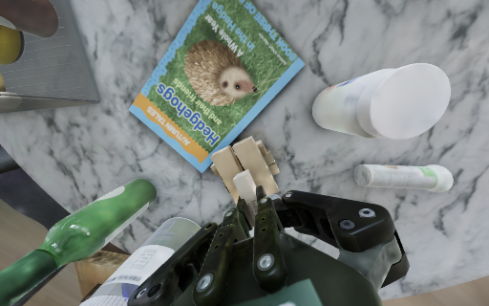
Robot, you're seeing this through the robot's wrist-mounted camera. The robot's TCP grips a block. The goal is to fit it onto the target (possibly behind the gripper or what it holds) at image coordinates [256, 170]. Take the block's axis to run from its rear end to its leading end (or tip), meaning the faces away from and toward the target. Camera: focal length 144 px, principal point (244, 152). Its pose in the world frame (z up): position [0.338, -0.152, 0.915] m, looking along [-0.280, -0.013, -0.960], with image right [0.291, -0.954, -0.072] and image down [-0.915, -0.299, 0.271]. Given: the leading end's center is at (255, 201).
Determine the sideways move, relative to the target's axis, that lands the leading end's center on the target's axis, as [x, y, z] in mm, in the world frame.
[30.0, 9.1, 0.0]

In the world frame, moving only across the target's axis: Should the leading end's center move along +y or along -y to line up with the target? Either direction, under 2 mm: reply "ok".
+y

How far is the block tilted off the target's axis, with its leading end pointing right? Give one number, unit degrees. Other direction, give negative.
3
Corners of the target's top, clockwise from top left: (231, 147), (251, 137), (279, 191), (260, 199)
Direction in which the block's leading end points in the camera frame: [0.12, -0.05, 0.99]
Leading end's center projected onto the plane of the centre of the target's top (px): (255, 193)
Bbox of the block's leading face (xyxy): [236, 169, 275, 233]
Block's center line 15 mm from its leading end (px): (255, 207)

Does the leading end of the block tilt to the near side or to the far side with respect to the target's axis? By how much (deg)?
13° to the far side

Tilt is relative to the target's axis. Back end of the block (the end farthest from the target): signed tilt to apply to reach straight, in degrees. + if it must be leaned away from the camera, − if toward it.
13°
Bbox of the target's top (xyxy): [231, 137, 279, 199]

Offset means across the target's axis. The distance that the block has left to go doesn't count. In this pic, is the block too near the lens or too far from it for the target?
Too far

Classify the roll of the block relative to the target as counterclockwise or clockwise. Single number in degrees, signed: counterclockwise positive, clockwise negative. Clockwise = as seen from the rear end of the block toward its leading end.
-2

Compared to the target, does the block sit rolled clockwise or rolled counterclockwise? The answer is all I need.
Clockwise

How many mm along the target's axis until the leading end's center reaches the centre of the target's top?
Hard to tell from this far: about 11 to 29 mm. A closer look would settle it.

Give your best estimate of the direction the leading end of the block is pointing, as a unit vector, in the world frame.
[-0.19, -0.11, -0.97]
